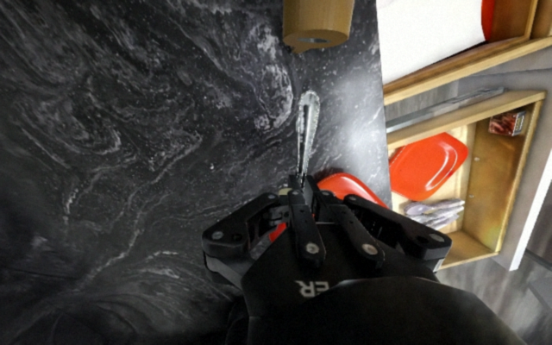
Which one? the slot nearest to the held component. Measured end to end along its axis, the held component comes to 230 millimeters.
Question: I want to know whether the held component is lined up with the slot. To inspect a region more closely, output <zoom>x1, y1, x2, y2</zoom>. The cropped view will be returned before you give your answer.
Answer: <zoom>250, 0, 410, 160</zoom>
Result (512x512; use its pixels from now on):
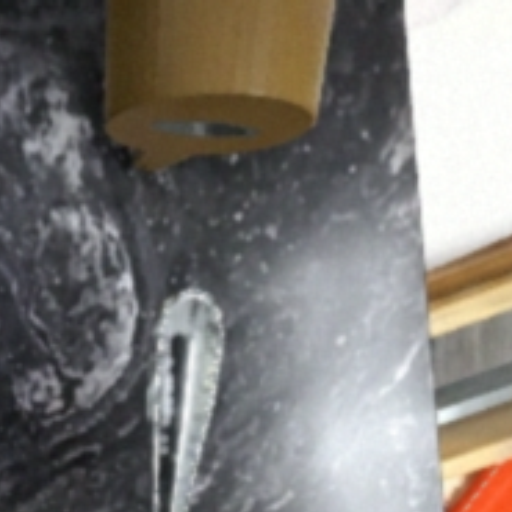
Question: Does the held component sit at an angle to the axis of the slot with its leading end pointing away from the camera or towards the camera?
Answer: Away
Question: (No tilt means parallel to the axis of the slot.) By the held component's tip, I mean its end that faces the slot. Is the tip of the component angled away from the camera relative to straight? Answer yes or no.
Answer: yes
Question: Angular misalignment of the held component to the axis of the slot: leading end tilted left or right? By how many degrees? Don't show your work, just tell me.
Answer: 1 deg right
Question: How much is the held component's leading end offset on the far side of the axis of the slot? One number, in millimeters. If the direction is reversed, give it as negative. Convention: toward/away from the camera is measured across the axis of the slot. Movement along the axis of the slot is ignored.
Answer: 2.5
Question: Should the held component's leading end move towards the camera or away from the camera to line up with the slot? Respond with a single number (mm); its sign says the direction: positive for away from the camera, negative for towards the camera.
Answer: -2.5
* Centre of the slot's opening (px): [206, 129]
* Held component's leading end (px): [193, 287]
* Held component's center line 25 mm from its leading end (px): [183, 388]
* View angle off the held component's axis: 85 deg
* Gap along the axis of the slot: 32.5 mm
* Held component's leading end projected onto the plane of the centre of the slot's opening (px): [207, 132]
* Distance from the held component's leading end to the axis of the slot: 2.5 mm
